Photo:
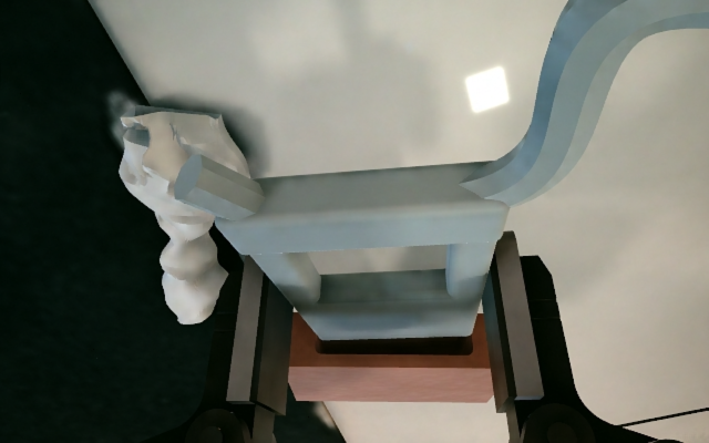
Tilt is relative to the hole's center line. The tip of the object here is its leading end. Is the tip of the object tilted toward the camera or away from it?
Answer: away
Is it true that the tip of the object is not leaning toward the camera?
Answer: Yes
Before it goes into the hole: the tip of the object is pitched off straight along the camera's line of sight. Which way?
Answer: Away from the lens
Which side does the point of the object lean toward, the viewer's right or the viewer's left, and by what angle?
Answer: The viewer's right, 6°
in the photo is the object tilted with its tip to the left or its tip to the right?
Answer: right
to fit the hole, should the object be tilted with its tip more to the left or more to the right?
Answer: left
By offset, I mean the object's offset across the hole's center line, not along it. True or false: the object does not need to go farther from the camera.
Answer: True
